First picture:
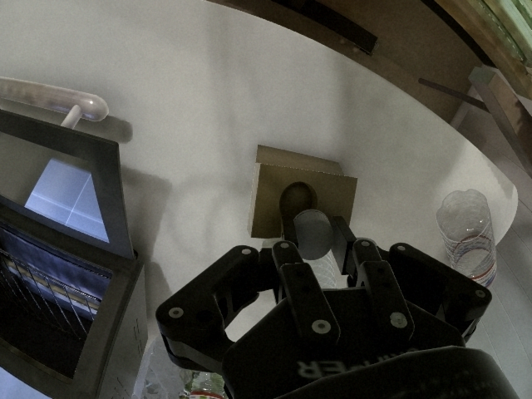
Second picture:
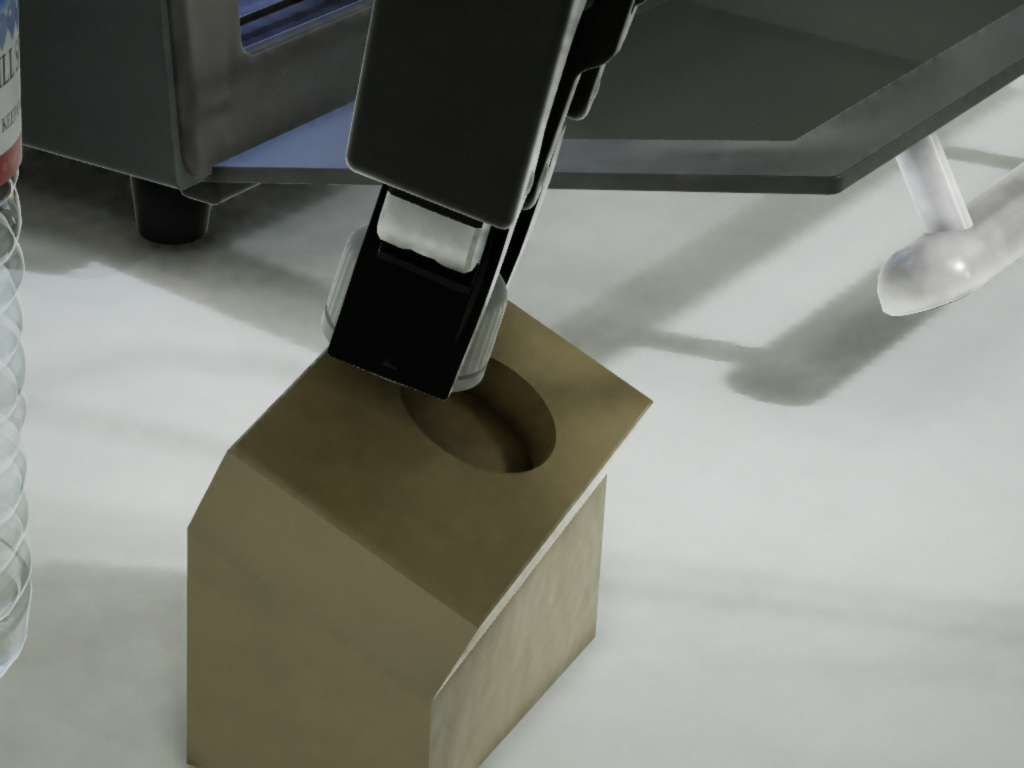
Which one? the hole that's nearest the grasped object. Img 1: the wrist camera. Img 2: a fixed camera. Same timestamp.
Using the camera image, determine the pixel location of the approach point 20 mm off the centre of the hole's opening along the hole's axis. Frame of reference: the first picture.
[309, 209]

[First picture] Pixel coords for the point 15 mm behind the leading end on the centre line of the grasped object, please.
[313, 239]

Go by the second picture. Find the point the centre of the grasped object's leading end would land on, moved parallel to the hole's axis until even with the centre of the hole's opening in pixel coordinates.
[384, 379]

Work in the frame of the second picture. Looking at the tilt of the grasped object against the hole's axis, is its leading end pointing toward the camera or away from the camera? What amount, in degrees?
Toward, 12.8°

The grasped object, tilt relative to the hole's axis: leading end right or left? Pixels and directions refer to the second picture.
Right

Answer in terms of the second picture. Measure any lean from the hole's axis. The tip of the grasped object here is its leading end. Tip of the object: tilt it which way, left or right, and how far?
9.1° to the left

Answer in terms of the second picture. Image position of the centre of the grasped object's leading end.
[402, 346]

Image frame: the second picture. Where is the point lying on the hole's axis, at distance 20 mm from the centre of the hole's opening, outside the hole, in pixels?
[523, 331]

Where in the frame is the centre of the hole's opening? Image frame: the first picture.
[298, 203]

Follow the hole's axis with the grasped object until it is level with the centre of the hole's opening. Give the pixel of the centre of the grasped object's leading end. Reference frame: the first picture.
[305, 226]

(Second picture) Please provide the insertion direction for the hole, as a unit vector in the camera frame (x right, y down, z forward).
[-0.39, 0.66, 0.64]

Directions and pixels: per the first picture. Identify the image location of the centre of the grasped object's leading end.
[310, 229]

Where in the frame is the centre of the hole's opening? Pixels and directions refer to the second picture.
[478, 408]
